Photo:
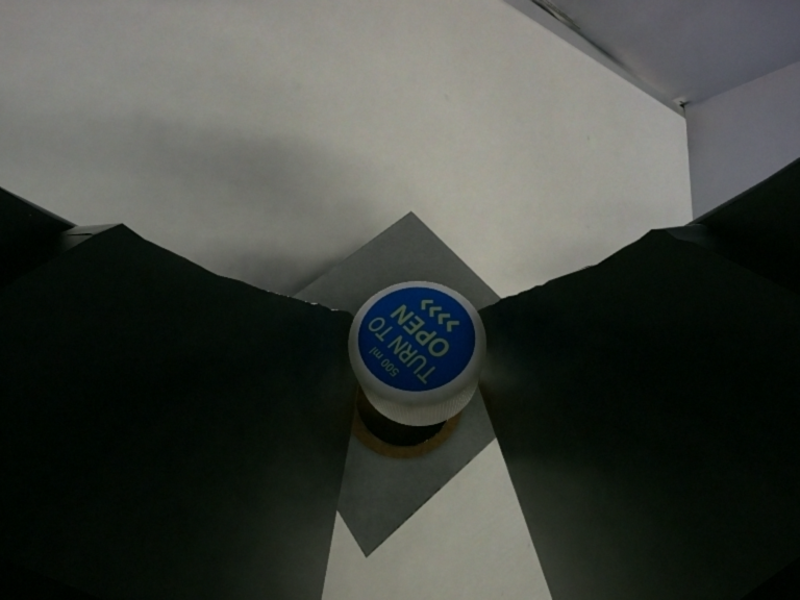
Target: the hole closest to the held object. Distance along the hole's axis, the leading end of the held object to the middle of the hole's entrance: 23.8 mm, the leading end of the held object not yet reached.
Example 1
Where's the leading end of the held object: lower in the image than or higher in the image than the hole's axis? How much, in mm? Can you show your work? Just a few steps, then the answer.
Leading end at (418, 363), hole at (401, 389)
Gap along the axis ≈ 23.8 mm
Pushed straight in, it lands at (420, 377)
Its miss has a component of 11.9 px toward the top of the picture
Scale that way ≈ 3.22 px/mm
Offset = 11.9 / 3.22 = 3.7 mm
So: Higher, 3.7 mm

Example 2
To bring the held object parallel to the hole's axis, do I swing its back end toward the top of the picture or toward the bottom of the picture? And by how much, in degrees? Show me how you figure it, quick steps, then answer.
Leading end at (418, 363)
10 mm back along its center line: (416, 346)
If it were straight, that would be at (417, 355)
The difference has a component of 9.6 px toward the top of the picture
At about 4.38 px/mm, that's 9.6 / 4.38 = 2.2 mm
Its back end leans asin(2.2 / 10) = 13° that way, so its leading end points toward the bottom of the picture
So: Down, 13°

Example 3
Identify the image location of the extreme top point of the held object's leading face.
(417, 312)

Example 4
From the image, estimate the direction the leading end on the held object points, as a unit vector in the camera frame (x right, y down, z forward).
[0.08, 0.56, 0.82]

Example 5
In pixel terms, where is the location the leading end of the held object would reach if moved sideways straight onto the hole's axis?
(394, 379)

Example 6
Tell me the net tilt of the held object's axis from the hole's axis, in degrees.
13°
